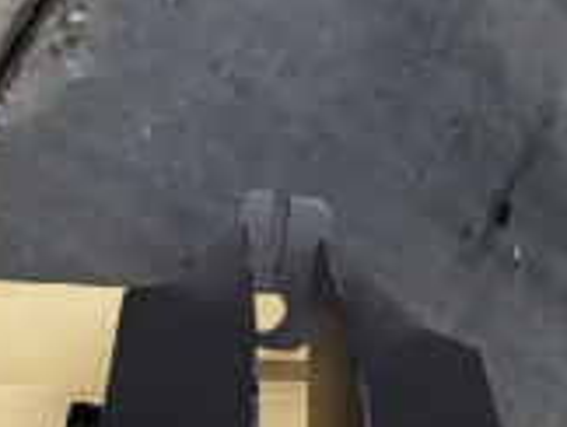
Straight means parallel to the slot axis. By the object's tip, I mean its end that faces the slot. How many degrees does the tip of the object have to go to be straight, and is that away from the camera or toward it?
6°, away from the camera

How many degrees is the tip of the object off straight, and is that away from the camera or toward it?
6°, toward the camera

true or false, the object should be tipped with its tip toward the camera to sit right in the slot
false

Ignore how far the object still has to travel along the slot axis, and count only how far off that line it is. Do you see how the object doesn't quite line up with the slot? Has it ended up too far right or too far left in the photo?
It's ended up too far left.

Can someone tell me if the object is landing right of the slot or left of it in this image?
It's landing left of it.

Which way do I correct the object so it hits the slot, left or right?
right

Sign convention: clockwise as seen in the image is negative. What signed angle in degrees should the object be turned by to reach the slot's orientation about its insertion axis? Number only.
12

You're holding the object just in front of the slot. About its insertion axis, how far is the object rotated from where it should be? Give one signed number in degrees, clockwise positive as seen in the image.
+12°
